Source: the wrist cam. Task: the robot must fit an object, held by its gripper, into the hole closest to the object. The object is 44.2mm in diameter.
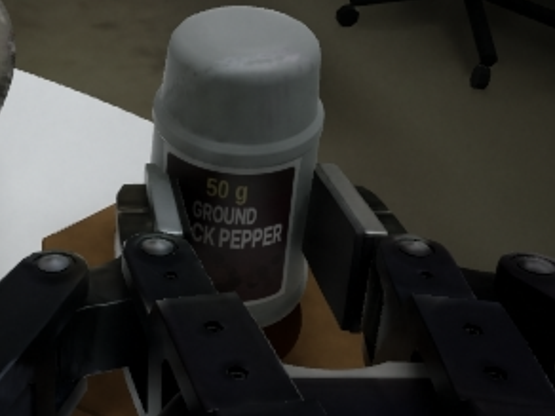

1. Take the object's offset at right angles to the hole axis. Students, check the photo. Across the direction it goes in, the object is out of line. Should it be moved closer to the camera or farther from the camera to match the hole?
Closer
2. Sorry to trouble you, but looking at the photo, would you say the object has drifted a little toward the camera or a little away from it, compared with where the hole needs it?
away
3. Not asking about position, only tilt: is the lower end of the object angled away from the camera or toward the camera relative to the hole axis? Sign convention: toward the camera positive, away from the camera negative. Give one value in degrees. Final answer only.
+1
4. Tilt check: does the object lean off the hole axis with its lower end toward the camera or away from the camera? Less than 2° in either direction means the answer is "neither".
neither
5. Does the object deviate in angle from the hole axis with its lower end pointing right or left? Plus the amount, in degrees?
6° right
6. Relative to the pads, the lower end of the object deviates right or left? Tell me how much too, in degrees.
2° right
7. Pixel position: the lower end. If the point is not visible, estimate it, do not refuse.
(220, 268)
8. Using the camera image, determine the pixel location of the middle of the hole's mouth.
(214, 299)
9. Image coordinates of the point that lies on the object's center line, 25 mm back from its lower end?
(228, 196)
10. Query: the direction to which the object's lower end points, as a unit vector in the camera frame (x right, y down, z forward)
[0.03, 0.81, 0.59]
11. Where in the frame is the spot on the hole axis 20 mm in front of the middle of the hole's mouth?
(228, 248)
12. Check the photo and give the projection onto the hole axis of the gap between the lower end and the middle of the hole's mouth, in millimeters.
5
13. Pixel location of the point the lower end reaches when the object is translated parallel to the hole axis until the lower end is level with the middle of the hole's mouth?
(217, 279)
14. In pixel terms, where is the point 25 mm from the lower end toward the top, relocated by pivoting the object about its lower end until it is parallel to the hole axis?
(238, 200)
